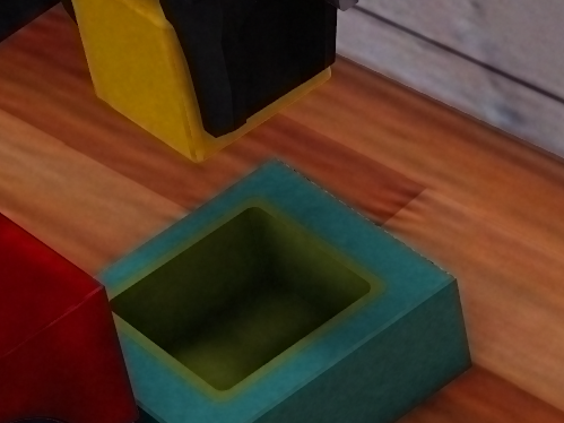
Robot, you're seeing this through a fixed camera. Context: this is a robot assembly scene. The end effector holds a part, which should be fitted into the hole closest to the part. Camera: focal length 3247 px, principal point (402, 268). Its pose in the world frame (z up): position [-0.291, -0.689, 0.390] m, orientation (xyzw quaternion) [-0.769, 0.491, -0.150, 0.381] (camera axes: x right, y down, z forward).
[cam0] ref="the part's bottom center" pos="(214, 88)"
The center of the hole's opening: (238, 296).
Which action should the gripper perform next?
Move the part 4.1 mm left and 13.0 mm closer to the camera. Then push it straight in.

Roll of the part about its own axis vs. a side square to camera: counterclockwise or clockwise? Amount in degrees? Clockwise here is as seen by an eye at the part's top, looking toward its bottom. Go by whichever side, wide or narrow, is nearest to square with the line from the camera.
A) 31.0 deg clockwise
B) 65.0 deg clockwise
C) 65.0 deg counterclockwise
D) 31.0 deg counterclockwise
D

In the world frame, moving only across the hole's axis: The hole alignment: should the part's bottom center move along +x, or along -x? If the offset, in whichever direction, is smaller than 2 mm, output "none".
-x

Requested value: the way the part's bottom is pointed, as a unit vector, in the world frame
[-0.01, 0.00, -1.00]

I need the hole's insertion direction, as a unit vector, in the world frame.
[0.00, 0.00, -1.00]

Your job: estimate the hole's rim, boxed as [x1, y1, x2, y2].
[103, 203, 375, 394]

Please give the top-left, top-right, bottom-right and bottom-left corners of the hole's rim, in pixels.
(103, 304), (254, 203), (375, 287), (222, 394)

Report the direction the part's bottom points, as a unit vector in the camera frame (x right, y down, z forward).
[0.14, 0.74, 0.66]

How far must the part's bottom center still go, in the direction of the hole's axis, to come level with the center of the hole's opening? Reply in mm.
34.8 mm

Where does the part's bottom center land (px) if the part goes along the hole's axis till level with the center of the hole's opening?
(250, 242)

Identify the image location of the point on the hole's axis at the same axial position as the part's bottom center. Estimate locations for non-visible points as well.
(201, 141)

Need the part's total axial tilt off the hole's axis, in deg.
0.6 deg

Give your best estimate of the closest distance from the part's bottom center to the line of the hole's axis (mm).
13.6 mm
